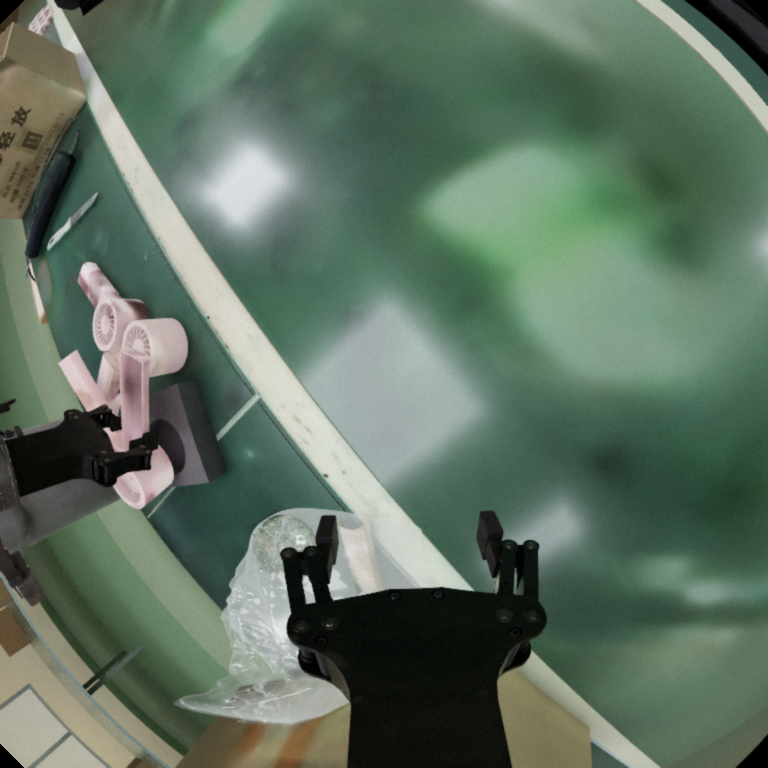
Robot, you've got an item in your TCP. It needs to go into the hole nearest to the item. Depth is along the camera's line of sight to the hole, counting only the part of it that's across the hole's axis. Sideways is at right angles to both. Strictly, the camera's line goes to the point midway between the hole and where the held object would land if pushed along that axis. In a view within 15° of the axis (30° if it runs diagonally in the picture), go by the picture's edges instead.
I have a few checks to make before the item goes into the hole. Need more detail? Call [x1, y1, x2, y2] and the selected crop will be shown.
[90, 380, 240, 530]
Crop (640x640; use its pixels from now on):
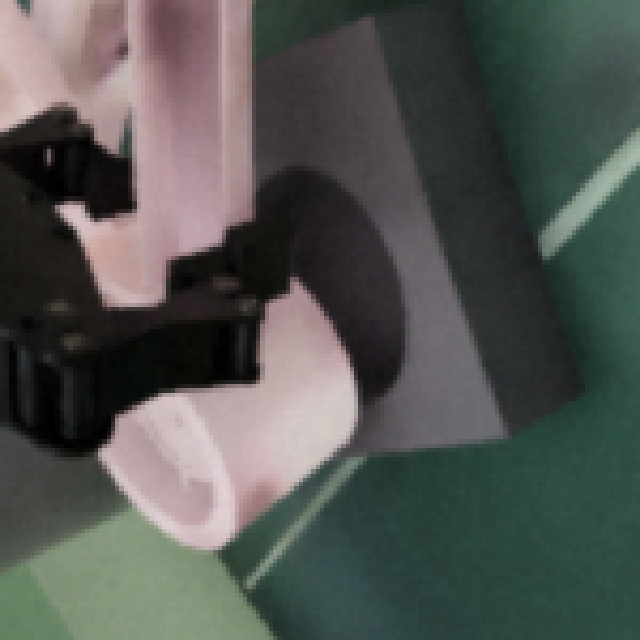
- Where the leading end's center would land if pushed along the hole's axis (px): [296, 341]
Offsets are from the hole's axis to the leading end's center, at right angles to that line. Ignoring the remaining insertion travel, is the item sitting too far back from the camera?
Yes.
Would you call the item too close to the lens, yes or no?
No
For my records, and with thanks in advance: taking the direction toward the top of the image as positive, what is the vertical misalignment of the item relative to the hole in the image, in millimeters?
-10.1 mm
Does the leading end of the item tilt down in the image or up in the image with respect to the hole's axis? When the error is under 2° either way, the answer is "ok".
Up
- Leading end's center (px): [274, 351]
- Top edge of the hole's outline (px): [275, 171]
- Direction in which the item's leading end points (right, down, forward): [0.21, -0.31, 0.93]
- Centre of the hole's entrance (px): [321, 288]
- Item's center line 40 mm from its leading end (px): [171, 427]
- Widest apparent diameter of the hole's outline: 251 px
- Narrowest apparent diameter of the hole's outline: 144 px
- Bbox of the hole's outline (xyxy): [245, 166, 407, 406]
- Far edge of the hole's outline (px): [259, 316]
